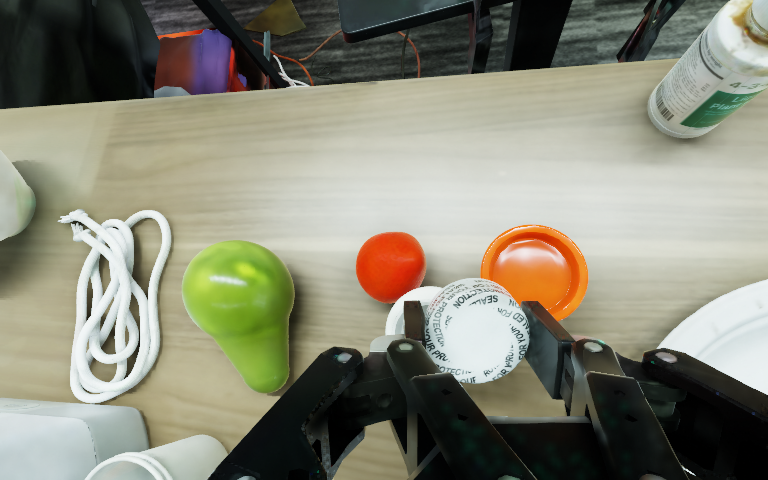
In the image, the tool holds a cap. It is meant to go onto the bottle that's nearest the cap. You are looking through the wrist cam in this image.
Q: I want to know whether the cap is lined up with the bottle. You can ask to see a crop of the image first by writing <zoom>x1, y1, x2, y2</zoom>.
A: <zoom>290, 170, 600, 480</zoom>
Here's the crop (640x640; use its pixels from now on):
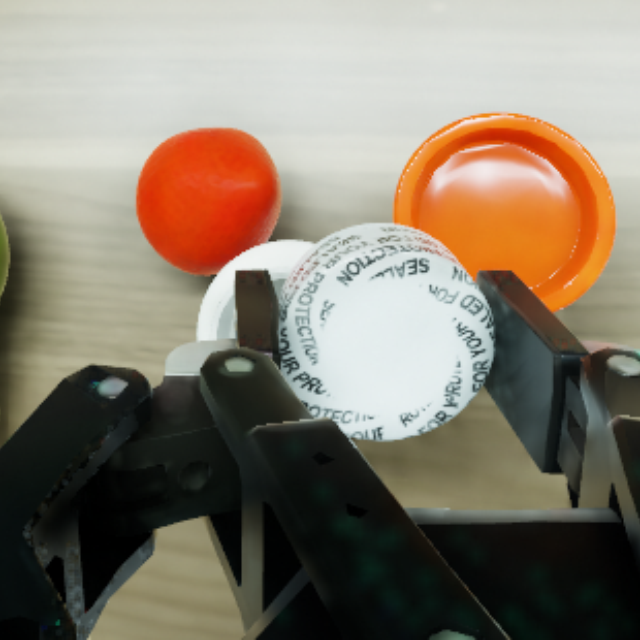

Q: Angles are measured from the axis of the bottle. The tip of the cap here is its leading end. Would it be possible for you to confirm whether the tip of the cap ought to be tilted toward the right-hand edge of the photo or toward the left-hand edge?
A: It ought to be tilted toward the right-hand edge.

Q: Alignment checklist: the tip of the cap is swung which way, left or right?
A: left

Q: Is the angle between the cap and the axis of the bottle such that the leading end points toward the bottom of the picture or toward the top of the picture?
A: Up

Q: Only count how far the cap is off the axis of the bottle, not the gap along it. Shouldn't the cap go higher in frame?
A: No

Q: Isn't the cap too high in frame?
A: Yes

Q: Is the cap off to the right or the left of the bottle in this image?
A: The right

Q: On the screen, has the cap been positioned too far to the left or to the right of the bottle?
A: It has been positioned too far to the right.

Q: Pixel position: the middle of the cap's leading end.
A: x=374, y=308

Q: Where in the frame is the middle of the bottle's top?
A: x=281, y=340

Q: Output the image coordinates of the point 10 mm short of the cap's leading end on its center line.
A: x=383, y=332

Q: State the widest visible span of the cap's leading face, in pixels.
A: 190

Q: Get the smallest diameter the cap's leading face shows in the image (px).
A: 169

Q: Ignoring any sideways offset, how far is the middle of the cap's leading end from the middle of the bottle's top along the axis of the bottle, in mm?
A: Can't tell exactly from nearly end-on: probably 3 to 23 mm. A look from the side would help.

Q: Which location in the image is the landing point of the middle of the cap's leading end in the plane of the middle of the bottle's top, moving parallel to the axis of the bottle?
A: x=373, y=307

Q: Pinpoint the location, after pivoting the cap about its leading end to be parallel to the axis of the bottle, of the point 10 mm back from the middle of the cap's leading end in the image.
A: x=374, y=309
